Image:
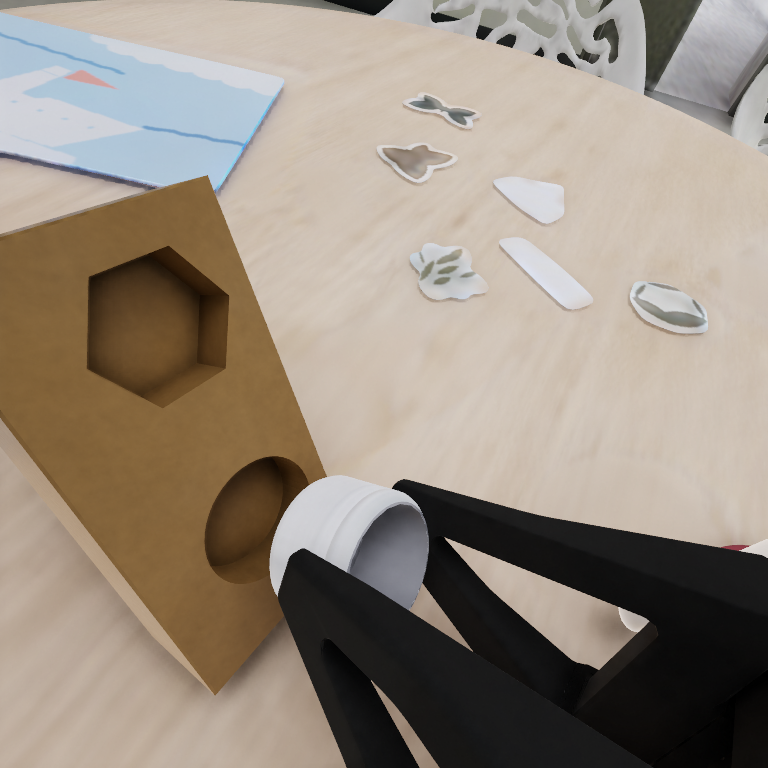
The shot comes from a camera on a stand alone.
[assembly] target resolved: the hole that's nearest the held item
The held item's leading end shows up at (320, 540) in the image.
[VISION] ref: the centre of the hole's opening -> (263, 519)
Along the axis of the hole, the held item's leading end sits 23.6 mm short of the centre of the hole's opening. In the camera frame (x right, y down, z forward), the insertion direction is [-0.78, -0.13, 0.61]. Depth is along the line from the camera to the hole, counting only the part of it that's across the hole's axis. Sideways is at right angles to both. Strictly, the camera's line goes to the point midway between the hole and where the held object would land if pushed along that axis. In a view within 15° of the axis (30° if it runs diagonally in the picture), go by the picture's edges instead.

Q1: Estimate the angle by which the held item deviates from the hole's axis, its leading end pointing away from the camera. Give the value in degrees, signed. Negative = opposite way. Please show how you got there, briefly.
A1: If it were straight, the held item would be seen about 50° from end-on
It's seen about 49° from end-on
Its back end leans 50 - 49 = 1° towards the camera, so its leading end points away from the camera
Answer: 1

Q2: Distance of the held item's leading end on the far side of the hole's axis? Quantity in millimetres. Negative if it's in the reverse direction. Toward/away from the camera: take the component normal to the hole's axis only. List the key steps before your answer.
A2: Leading end at (320, 540), hole at (263, 519)
Gap along the axis ≈ 23.6 mm
Pushed straight in, it lands at (259, 512)
Its miss has a component of 6.6 px towards the camera
Scale that way ≈ 2.7 px/mm
Offset = 6.6 / 2.7 = 2.4 mm
Answer: -2.4

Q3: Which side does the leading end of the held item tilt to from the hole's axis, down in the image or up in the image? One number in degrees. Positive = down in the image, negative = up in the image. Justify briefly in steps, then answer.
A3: Leading end at (320, 540)
20 mm back along its center line: (384, 567)
If it were straight, that would be at (385, 571)
The difference has a component of 3.6 px up in the image
At about 4.96 px/mm, that's 3.6 / 4.96 = 0.7 mm
Its back end leans asin(0.7 / 20) = 2° that way, so its leading end points down in the image
Answer: 2

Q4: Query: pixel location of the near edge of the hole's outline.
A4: (216, 497)

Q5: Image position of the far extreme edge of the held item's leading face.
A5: (355, 558)

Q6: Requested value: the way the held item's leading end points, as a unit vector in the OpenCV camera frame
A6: [-0.78, -0.08, 0.62]

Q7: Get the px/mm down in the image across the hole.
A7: 3.9

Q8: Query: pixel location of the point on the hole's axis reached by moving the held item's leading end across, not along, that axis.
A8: (323, 548)
